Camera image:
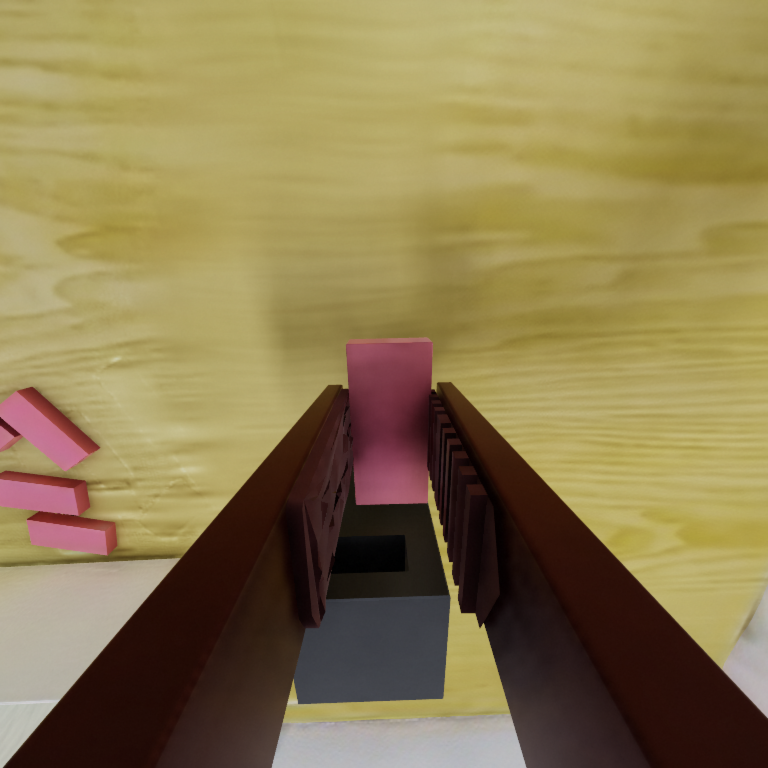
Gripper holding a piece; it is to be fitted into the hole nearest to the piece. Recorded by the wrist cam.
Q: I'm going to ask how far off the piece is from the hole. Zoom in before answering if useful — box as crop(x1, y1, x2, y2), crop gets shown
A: crop(250, 310, 660, 720)
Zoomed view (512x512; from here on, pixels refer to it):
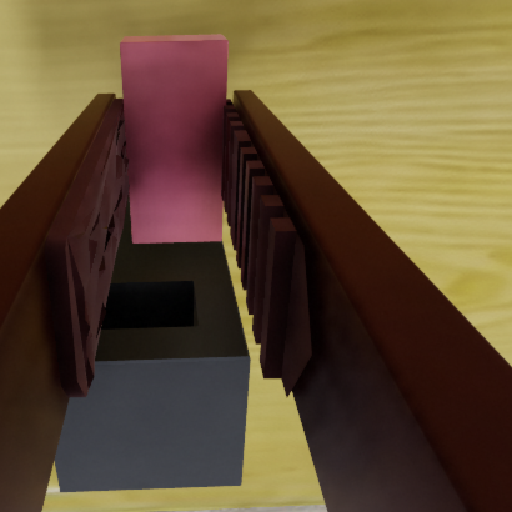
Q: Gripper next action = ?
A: Move the piece 8 mm left and 6 mm towards the camera. Then push it straight in.
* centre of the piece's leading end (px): (176, 231)
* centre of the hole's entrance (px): (142, 303)
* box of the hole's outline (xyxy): [83, 280, 198, 330]
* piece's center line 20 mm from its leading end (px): (175, 154)
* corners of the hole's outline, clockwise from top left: (93, 283), (193, 280), (198, 326), (83, 330)
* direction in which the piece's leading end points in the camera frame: [0.02, 0.95, 0.31]
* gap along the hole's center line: 15 mm
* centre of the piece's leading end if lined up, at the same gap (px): (139, 252)
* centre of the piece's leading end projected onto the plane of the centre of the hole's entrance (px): (177, 280)
